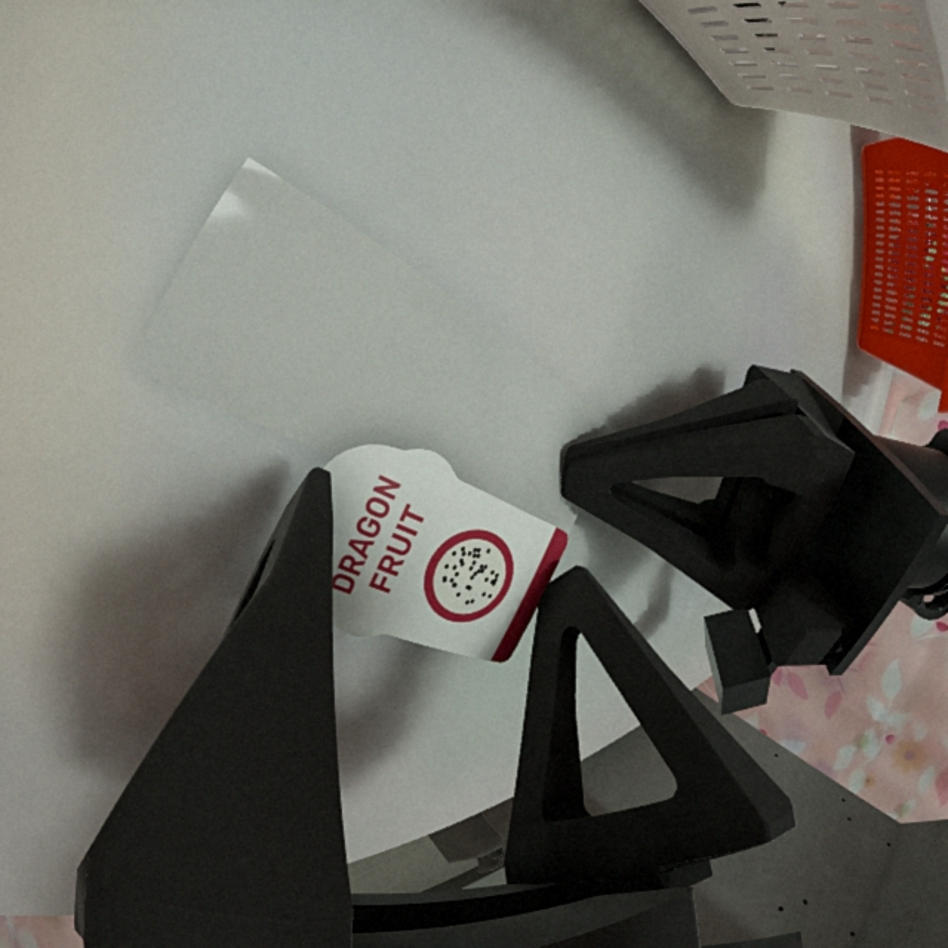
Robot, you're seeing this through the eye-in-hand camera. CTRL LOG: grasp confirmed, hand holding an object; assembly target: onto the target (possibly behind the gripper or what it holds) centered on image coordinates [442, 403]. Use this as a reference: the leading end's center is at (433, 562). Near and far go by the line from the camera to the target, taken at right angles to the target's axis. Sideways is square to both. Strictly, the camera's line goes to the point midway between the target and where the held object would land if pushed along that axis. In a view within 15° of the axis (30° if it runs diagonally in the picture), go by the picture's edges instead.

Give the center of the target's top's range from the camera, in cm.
12.2 cm

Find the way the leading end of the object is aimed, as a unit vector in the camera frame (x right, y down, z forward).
[-0.42, -0.16, 0.89]

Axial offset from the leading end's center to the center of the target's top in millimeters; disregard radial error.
20.0 mm

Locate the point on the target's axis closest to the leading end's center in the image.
(490, 424)

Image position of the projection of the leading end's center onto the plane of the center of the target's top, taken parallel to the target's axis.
(394, 525)

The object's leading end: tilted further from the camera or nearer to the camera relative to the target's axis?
Further

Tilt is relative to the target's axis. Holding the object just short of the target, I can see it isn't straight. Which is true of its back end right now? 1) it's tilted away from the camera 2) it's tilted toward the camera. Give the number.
2

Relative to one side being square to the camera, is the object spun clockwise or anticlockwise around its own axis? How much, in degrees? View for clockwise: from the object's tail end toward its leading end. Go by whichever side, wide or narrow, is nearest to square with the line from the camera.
Anticlockwise, 19°

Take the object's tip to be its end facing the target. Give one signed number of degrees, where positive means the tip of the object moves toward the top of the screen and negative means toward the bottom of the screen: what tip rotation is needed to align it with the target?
4

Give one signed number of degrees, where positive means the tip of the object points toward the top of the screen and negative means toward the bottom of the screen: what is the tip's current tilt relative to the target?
-4

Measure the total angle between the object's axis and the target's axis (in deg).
16°

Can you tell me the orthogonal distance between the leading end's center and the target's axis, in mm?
33.4 mm
